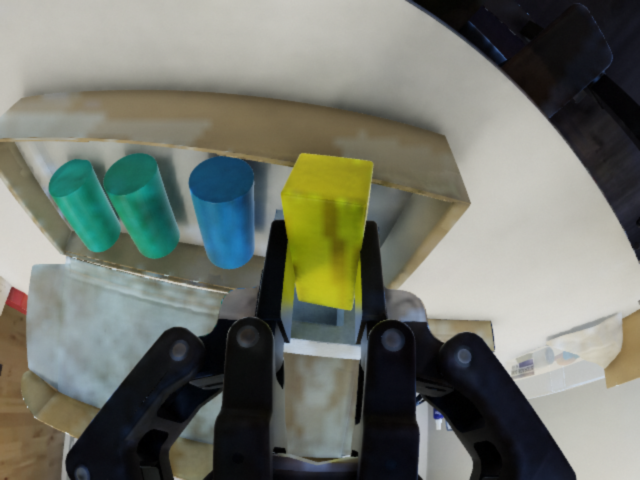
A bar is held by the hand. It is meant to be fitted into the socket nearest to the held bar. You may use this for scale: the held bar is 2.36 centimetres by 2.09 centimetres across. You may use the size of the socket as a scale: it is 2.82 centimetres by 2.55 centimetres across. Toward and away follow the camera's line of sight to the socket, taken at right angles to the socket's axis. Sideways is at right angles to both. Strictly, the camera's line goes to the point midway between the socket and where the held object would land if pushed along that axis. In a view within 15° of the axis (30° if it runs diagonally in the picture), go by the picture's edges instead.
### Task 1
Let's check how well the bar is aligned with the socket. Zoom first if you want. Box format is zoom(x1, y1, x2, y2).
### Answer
zoom(240, 130, 450, 340)
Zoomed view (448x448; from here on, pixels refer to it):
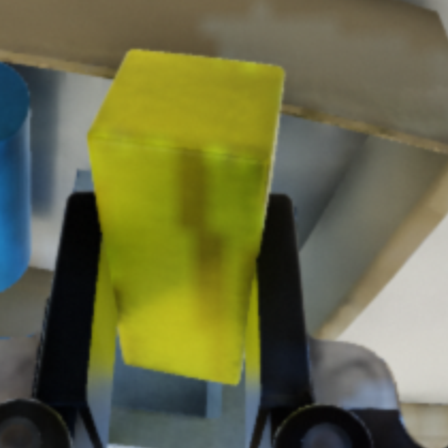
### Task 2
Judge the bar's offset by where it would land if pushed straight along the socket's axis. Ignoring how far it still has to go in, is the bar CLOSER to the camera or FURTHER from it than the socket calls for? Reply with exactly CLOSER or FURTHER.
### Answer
FURTHER
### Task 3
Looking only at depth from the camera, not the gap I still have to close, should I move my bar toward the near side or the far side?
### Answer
Toward the near side.
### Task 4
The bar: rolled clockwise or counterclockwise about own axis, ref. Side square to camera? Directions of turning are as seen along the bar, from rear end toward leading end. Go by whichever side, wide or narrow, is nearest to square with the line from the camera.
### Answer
clockwise
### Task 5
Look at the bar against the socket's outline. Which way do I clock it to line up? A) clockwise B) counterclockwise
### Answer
B
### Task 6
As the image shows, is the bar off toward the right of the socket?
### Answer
Yes
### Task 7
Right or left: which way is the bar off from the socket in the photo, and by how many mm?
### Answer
Right, 3.2 mm
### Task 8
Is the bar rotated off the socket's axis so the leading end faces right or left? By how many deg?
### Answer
13 degrees right
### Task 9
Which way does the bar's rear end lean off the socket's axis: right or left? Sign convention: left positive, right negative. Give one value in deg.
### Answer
13
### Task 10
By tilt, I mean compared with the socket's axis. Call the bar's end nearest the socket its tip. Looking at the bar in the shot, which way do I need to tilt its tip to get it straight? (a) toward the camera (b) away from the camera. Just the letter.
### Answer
b
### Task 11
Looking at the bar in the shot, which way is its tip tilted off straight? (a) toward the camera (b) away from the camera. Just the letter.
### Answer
a
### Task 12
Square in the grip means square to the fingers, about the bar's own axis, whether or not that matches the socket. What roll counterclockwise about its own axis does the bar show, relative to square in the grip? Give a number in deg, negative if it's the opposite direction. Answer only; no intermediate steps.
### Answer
-11
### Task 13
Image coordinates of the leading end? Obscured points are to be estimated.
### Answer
(190, 333)
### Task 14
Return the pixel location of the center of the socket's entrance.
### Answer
(162, 358)
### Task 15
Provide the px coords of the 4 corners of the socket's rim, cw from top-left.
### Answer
(106, 299), (224, 316), (220, 419), (92, 403)
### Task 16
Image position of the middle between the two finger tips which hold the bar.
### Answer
(182, 227)
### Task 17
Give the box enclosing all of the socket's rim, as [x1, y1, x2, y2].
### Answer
[92, 299, 224, 419]
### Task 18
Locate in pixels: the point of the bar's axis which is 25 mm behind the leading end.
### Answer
(191, 258)
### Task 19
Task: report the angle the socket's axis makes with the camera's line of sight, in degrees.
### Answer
24
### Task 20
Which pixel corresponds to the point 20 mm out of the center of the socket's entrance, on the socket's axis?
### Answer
(179, 321)
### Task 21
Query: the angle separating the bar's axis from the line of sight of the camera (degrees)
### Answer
31
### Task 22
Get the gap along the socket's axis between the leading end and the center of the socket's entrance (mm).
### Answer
13.9
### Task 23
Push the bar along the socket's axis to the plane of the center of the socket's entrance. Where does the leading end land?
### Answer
(177, 358)
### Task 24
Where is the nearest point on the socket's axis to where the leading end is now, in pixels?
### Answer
(173, 333)
